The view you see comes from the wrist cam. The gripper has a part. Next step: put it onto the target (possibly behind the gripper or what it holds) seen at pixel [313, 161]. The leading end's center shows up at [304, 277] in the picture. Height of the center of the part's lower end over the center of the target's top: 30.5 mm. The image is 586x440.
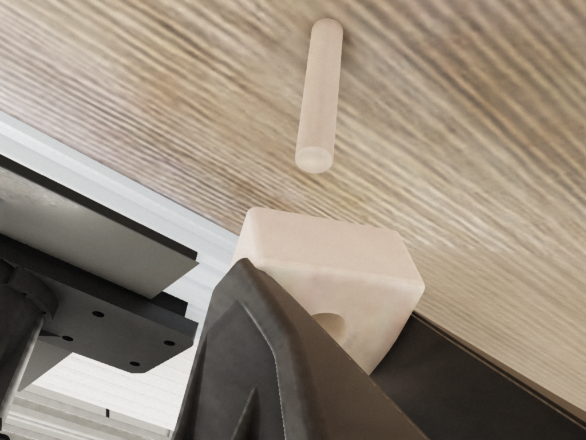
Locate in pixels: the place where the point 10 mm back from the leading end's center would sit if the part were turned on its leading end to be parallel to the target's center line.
[299, 323]

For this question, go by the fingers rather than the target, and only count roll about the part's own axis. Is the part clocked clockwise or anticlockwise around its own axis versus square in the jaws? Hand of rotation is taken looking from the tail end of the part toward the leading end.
Anticlockwise

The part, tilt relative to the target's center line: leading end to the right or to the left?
Left

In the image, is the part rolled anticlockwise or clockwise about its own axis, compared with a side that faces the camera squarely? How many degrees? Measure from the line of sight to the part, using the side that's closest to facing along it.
30° clockwise

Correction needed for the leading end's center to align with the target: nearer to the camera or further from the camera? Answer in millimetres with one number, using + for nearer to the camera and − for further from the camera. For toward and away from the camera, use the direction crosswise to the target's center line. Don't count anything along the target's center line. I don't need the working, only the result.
0.6

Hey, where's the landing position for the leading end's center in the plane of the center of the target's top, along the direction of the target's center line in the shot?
[316, 163]

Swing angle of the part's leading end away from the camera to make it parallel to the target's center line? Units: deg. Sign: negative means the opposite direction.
-17

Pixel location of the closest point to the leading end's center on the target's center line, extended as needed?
[301, 275]

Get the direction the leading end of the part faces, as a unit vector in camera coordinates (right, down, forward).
[-0.16, -0.58, 0.80]
